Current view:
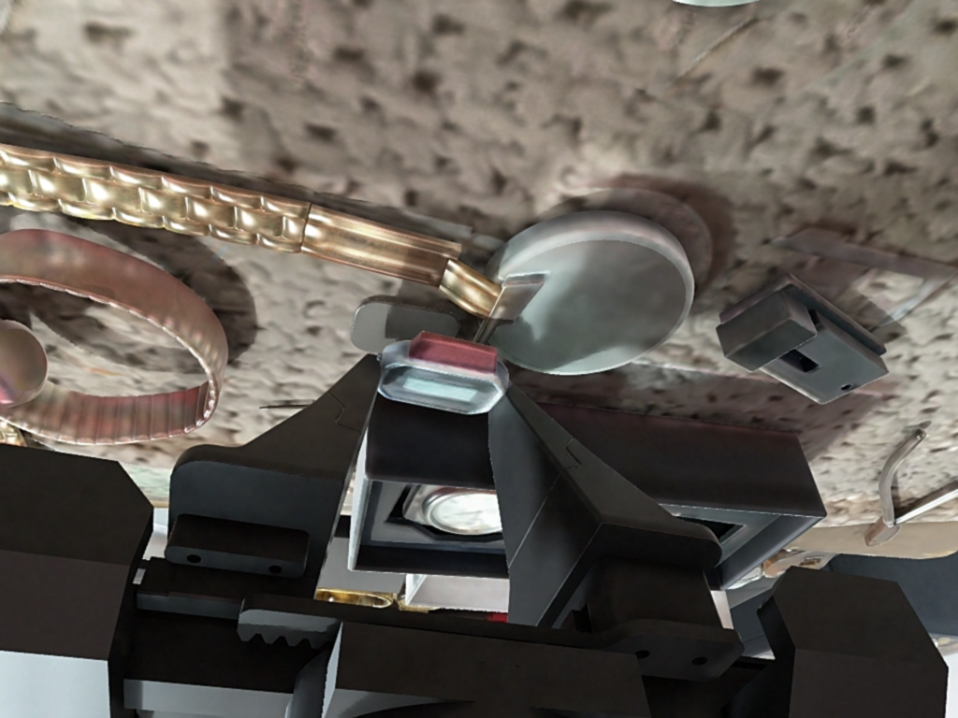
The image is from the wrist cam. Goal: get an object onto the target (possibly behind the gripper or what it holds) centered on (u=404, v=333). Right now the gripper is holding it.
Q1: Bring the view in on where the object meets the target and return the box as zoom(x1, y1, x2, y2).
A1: zoom(210, 210, 540, 540)
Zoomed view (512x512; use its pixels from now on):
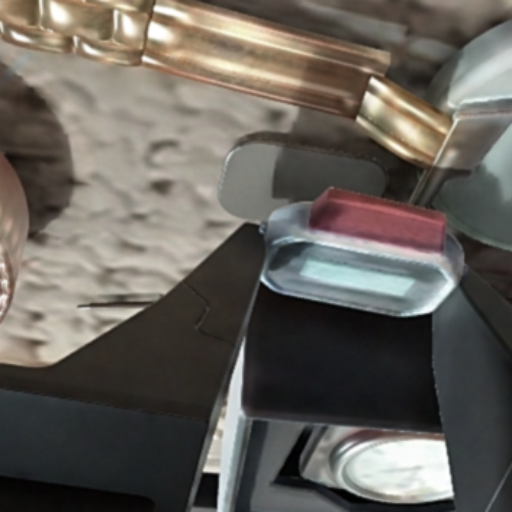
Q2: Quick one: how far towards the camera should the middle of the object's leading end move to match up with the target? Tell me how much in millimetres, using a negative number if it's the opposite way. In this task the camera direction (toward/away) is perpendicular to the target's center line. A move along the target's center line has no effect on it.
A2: 2.4
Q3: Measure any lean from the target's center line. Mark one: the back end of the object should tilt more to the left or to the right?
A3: right
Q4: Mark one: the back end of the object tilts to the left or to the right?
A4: left
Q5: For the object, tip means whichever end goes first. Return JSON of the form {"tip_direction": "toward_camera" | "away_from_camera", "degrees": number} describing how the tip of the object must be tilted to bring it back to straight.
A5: {"tip_direction": "away_from_camera", "degrees": 12}
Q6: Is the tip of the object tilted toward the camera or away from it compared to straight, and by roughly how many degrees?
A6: Toward the camera, 12°
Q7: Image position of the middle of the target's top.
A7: (302, 190)
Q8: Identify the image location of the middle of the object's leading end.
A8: (361, 242)
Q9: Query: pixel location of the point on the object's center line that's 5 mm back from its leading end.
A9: (357, 268)
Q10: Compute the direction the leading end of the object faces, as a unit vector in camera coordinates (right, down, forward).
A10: [0.09, -0.89, 0.44]
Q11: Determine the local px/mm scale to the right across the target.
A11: 5.5
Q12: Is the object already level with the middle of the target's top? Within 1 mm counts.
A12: no
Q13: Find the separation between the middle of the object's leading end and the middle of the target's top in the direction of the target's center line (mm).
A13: 10.2
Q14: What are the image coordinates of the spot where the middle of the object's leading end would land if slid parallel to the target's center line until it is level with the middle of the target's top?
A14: (360, 199)
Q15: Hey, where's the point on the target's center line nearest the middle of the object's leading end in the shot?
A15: (301, 234)
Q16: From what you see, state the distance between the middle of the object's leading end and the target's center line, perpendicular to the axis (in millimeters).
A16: 10.9
